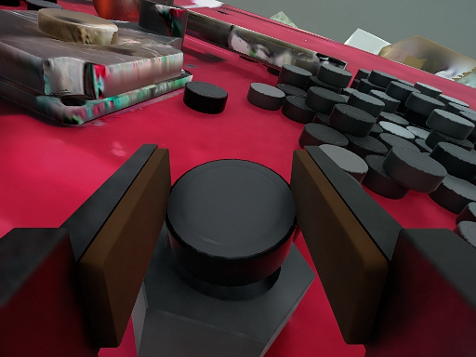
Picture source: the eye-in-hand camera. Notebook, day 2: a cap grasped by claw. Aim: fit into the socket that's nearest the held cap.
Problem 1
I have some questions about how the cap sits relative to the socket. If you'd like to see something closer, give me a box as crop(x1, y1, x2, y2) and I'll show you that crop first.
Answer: crop(150, 127, 380, 357)
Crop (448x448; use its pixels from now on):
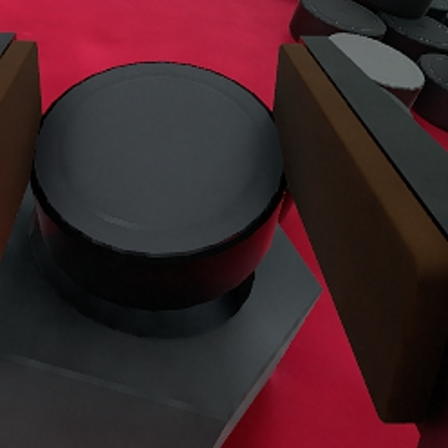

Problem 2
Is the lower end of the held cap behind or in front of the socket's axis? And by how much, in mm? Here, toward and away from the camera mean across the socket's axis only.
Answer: behind, 0.3 mm

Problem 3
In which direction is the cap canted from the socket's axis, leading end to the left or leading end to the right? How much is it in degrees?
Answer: right, 10 degrees

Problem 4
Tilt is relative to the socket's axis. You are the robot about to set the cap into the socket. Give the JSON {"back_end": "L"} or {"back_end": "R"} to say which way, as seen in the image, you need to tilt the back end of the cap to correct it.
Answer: {"back_end": "R"}

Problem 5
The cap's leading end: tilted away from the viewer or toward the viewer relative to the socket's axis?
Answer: away

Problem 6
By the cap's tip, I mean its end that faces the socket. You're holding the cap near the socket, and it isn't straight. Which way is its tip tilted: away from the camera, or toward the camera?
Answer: away

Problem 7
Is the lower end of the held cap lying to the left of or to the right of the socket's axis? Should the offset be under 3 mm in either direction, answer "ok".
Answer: ok

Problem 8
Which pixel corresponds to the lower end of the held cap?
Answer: [158, 205]

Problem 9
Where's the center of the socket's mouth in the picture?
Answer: [146, 235]

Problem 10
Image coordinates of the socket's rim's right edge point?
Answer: [255, 274]

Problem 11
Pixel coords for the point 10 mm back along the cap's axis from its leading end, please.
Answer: [159, 163]

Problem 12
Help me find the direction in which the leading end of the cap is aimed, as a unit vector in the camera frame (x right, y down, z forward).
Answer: [-0.03, 0.71, 0.70]

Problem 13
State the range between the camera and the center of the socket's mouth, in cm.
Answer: 9.4 cm

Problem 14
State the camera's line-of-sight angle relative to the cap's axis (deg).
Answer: 35 degrees

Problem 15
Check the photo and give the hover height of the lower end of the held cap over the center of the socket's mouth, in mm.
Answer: 6.2 mm

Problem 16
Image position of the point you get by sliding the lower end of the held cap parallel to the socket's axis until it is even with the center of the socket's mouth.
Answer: [148, 234]

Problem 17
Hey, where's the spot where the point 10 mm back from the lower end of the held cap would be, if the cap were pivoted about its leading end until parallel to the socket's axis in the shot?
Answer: [176, 154]
